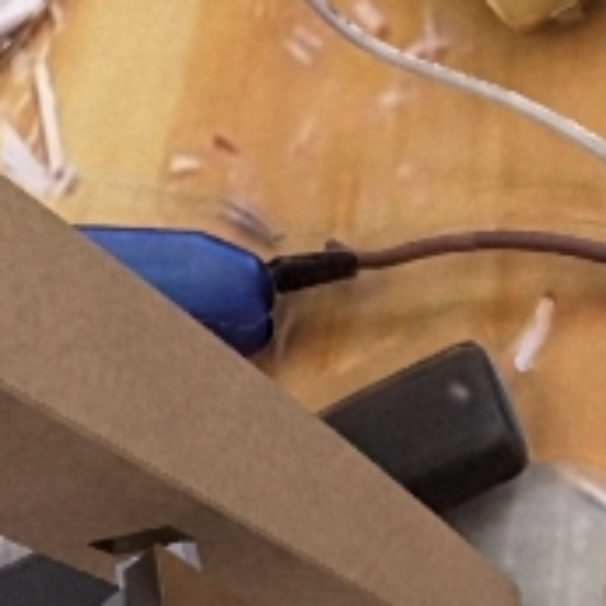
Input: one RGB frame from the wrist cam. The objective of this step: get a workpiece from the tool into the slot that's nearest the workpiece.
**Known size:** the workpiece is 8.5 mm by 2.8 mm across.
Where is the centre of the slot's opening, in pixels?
(139, 541)
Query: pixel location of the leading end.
(154, 553)
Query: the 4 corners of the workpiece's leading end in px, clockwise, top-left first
(113, 564), (180, 540), (195, 541), (129, 565)
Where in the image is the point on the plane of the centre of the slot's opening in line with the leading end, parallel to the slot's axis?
(154, 539)
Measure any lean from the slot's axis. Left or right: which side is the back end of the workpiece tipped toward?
Right
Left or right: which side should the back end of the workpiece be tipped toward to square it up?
Left
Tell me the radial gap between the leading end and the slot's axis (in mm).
2 mm
